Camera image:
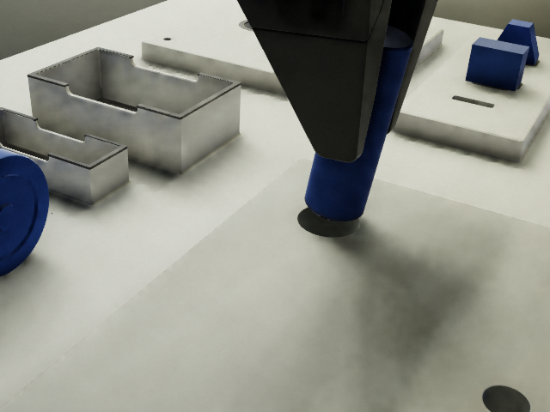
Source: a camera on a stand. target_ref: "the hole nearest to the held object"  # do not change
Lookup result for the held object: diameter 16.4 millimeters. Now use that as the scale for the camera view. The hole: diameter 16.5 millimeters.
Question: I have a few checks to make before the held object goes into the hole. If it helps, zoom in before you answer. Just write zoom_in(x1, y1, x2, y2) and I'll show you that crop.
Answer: zoom_in(270, 130, 390, 250)
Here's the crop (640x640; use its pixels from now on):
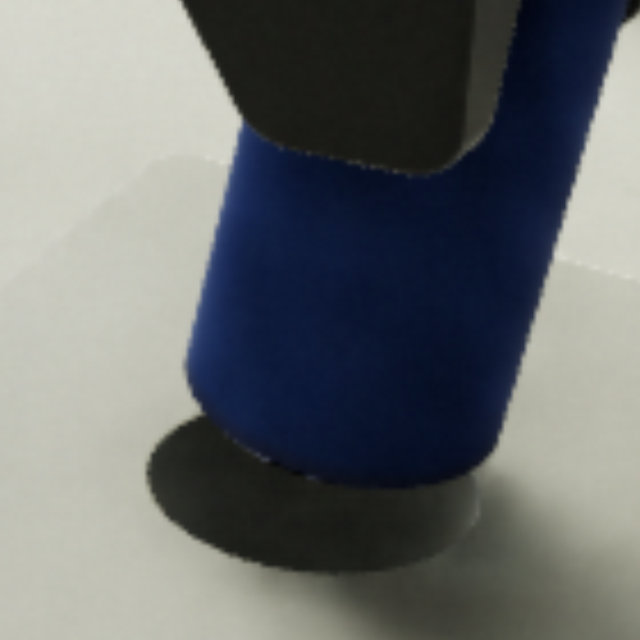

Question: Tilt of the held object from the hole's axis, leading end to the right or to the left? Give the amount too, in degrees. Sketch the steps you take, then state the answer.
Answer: Leading end at [341, 400]
10 mm back along its center line: [385, 235]
If it were straight, that would be at [359, 225]
The difference has a component of 26.1 px to the right
At about 20.29 px/mm, that's 26.1 / 20.29 = 1.3 mm
Its upper end leans asin(1.3 / 10) = 7° that way, so its leading end points to the left
So: left, 7°

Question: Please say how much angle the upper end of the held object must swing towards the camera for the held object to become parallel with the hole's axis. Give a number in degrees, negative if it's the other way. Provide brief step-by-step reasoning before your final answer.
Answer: If it were straight, the held object would be seen about 60° from end-on
It's seen about 58° from end-on
Its upper end leans 60 - 58 = 2° nearer to the camera, so its leading end points further from the camera
So: -2

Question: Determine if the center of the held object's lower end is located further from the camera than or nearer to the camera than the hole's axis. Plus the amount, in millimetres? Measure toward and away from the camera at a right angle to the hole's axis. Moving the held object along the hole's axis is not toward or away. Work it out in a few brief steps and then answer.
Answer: Leading end at [341, 400], hole at [313, 482]
Gap along the axis ≈ 4.2 mm
Pushed straight in, it lands at [333, 470]
Its miss has a component of 14.0 px further from the camera
Scale that way ≈ 10.01 px/mm
Offset = 14.0 / 10.01 = 1.4 mm
So: further, 1.4 mm

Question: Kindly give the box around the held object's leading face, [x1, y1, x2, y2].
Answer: [183, 309, 498, 496]

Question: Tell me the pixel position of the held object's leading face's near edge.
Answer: [330, 490]

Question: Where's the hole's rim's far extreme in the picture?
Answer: [322, 400]

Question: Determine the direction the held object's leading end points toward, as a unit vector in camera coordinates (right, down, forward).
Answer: [-0.17, 0.81, 0.55]
